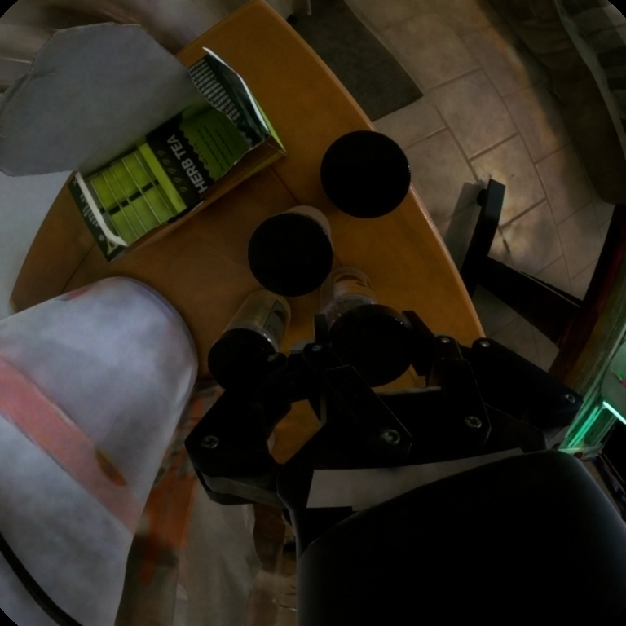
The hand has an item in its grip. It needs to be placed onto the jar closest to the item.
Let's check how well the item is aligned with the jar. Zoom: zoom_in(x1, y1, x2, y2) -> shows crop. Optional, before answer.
zoom_in(300, 250, 460, 410)
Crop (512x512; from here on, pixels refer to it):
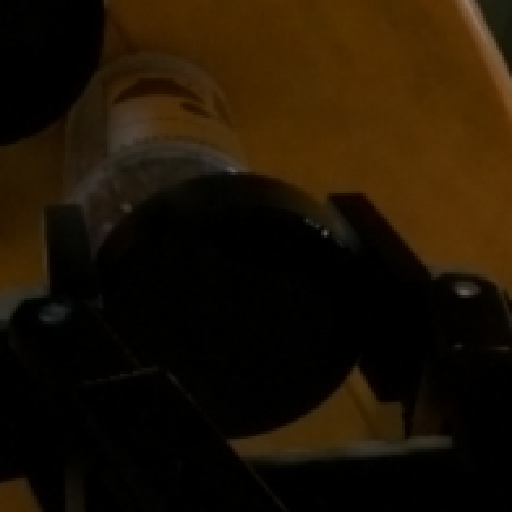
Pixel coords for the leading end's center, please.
(223, 294)
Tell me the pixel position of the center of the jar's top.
(168, 258)
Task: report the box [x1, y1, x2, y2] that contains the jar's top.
[56, 153, 278, 353]
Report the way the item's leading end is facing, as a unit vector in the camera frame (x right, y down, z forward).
[0.03, -0.46, 0.89]
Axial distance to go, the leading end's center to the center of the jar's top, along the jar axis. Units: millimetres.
26 mm
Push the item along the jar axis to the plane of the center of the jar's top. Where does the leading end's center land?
(207, 227)
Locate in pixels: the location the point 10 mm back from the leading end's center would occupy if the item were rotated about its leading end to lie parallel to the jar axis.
(230, 325)
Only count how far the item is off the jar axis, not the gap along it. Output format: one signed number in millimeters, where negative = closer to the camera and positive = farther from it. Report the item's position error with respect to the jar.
-5
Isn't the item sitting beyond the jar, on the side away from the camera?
No
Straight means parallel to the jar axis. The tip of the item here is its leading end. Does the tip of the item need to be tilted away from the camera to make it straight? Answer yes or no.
yes
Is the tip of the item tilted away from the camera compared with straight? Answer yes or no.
no
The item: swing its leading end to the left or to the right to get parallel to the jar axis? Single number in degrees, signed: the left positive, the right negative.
-1
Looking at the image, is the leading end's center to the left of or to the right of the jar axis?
right
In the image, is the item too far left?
No
